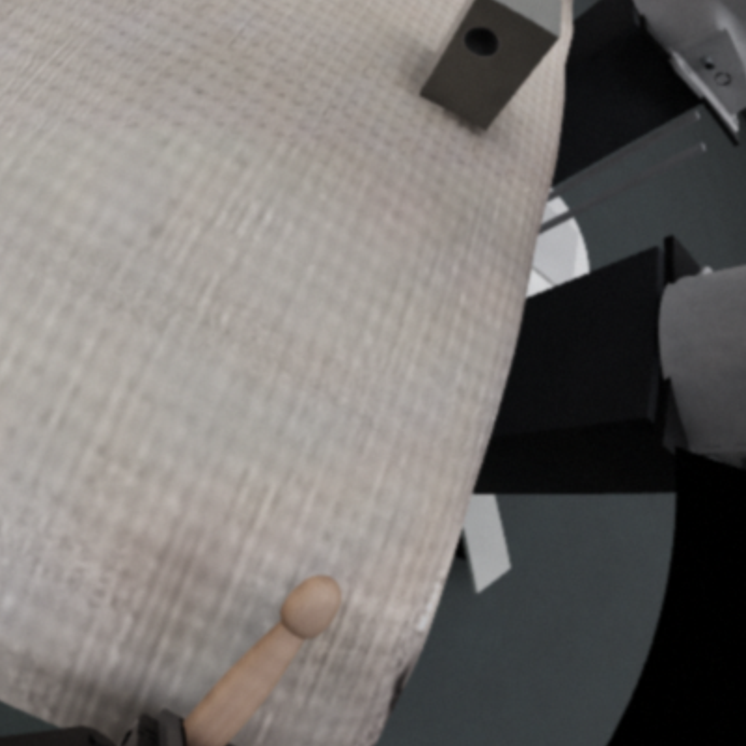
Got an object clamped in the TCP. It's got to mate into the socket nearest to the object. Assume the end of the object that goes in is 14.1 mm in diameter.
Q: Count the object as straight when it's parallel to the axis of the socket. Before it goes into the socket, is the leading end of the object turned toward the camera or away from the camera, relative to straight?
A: toward

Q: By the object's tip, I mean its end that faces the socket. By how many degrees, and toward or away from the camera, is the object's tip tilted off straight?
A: 10.5 degrees, toward the camera.

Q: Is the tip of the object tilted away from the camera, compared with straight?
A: No

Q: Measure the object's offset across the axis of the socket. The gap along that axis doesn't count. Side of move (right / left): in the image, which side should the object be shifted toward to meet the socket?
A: Left

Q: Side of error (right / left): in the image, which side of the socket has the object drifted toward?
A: Right

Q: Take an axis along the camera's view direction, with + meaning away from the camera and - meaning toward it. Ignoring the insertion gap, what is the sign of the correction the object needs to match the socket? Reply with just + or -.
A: -

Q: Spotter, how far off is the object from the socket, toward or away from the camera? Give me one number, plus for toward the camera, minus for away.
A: -7 mm

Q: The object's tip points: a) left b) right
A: b

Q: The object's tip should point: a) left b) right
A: a

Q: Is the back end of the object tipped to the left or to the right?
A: left
